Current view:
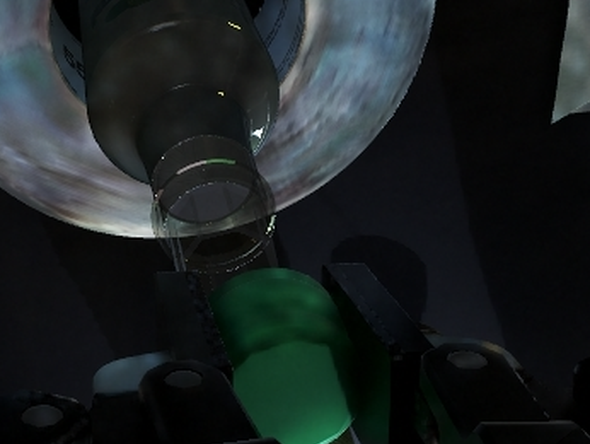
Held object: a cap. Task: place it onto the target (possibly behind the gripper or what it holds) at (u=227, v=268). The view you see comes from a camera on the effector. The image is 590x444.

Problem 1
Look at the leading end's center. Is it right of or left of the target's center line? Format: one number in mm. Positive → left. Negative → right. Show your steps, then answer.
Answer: Leading end at (264, 329), target at (227, 268)
Gap along the axis ≈ 20.3 mm
Pushed straight on, it lands at (243, 257)
Its miss has a component of 18.5 px right
Scale that way ≈ 5.27 px/mm
Offset = 18.5 / 5.27 = 3.5 mm
Answer: -3.5
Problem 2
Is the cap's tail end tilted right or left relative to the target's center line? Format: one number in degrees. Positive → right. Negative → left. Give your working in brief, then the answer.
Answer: Leading end at (264, 329)
10 mm back along its center line: (277, 365)
If it were straight, that would be at (276, 370)
The difference has a component of 1.7 px right
At about 6.15 px/mm, that's 1.7 / 6.15 = 0.3 mm
Its tail end leans asin(0.3 / 10) = 2° that way, so its leading end points left
Answer: +2
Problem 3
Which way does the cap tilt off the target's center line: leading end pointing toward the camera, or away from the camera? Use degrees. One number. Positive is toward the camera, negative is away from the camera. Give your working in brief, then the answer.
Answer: If it were straight, the cap would be seen about 43° from end-on
It's seen about 38° from end-on
Its tail end leans 43 - 38 = 5° toward the camera, so its leading end points away from the camera
Answer: -5
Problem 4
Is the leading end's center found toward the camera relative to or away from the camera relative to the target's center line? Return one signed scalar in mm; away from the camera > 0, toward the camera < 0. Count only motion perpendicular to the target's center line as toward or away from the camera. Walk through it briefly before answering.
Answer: Leading end at (264, 329), target at (227, 268)
Gap along the axis ≈ 20.3 mm
Pushed straight on, it lands at (243, 257)
Its miss has a component of 6.7 px toward the camera
Scale that way ≈ 4.12 px/mm
Offset = 6.7 / 4.12 = 1.6 mm
Answer: -1.6
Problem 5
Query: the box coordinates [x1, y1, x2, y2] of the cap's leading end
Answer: [192, 266, 336, 387]
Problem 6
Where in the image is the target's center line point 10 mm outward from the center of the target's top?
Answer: (236, 302)
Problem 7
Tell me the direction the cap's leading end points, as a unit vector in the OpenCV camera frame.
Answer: [-0.11, -0.45, 0.89]
